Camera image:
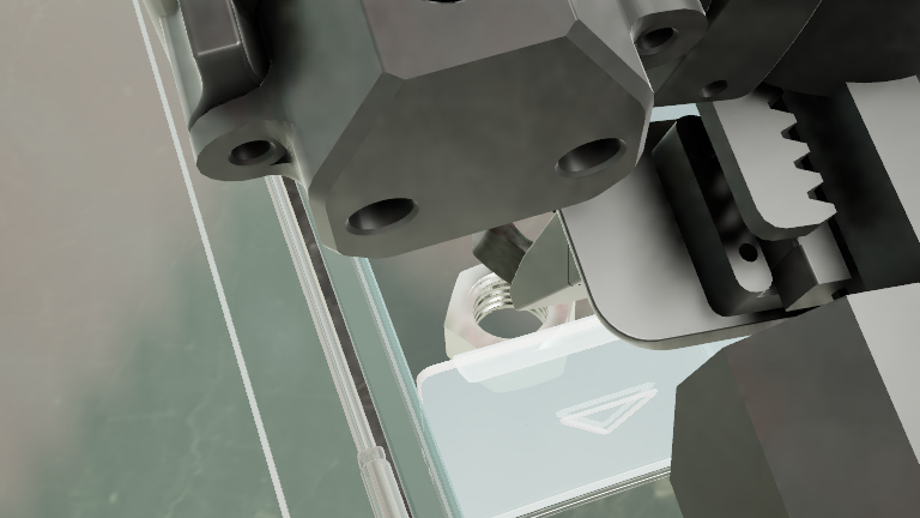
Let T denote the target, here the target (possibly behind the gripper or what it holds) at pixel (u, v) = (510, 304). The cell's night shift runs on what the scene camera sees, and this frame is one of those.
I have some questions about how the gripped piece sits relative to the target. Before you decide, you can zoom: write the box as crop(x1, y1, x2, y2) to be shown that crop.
crop(380, 130, 630, 380)
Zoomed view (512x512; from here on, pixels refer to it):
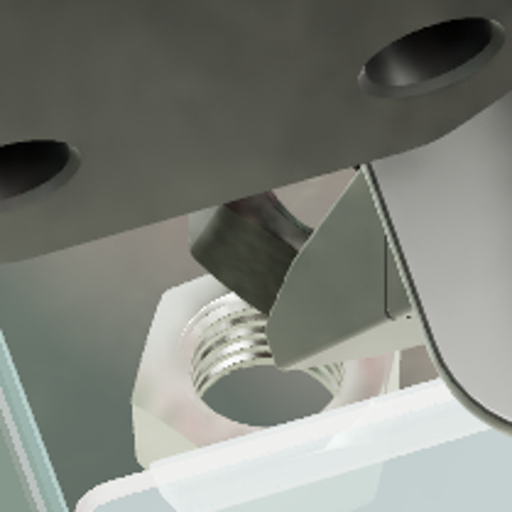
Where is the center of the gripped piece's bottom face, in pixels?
(299, 221)
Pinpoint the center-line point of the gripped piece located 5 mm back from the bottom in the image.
(318, 195)
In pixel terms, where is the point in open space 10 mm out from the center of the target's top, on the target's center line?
(265, 291)
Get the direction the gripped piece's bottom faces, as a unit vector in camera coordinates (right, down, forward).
[-0.29, 0.44, 0.85]
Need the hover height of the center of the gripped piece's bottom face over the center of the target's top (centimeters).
1.8 cm
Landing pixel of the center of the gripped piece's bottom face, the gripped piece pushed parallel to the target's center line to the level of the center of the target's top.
(300, 342)
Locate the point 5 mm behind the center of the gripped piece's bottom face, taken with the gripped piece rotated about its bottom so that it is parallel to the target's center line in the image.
(299, 185)
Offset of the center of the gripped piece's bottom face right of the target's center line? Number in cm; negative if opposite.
0.3
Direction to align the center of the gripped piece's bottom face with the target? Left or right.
Left
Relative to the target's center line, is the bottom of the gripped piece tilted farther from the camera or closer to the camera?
Farther
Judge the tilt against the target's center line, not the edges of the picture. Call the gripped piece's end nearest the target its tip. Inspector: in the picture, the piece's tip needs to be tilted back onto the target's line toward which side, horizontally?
Right
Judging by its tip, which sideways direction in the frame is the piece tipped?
Left
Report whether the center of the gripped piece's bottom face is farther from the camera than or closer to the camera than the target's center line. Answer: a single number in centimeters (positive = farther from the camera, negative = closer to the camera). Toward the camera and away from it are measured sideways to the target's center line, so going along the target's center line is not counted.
0.2
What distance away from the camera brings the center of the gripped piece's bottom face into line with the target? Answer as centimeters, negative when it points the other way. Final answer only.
-0.2
